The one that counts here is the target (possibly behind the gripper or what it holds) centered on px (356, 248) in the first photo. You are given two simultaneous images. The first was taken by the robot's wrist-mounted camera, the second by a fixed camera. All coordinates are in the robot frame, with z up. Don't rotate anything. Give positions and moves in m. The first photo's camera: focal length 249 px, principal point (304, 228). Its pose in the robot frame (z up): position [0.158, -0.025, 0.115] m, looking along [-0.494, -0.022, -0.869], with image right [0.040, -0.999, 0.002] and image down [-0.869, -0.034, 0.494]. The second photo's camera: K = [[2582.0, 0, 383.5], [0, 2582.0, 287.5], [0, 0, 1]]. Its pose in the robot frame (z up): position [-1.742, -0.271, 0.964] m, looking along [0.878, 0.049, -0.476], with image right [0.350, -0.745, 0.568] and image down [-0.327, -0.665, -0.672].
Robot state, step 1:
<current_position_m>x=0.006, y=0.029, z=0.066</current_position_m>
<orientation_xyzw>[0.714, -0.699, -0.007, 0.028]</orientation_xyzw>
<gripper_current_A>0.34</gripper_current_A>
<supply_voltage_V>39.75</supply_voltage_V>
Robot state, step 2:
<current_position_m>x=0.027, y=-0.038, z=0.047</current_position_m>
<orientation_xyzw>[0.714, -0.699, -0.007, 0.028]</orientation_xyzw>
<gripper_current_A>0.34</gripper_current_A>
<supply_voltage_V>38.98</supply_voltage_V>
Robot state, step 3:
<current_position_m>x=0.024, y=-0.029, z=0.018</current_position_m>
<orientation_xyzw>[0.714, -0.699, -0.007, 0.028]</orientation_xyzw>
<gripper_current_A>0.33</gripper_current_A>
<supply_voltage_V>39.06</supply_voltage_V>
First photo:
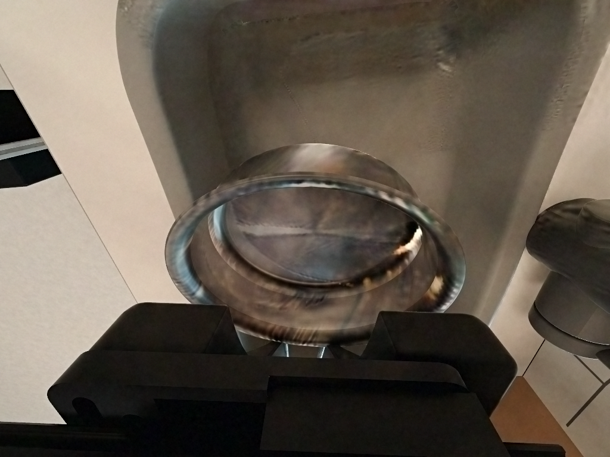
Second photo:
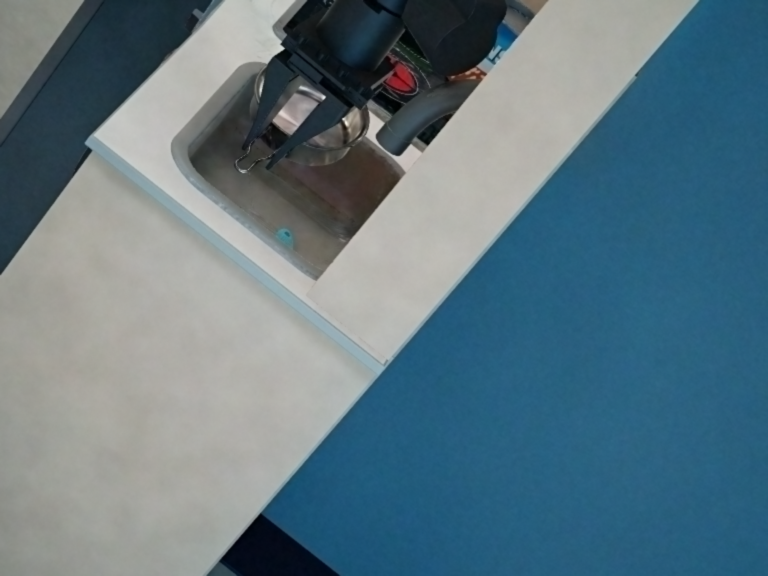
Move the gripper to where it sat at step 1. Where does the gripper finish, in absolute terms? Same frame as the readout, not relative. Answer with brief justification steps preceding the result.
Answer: Now at x=0.024, y=-0.029, z=0.018
Move by x=-0.018, y=0.058, z=0.048
x: 0.024 - 0.018 = 0.006
y: -0.029 + 0.058 = 0.029
z: 0.018 + 0.048 = 0.066
Final answer: x=0.006, y=0.029, z=0.066
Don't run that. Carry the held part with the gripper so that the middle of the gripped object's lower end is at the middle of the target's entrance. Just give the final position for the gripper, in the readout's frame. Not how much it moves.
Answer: x=0.005, y=-0.054, z=0.002
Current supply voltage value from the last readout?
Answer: 39.06 V
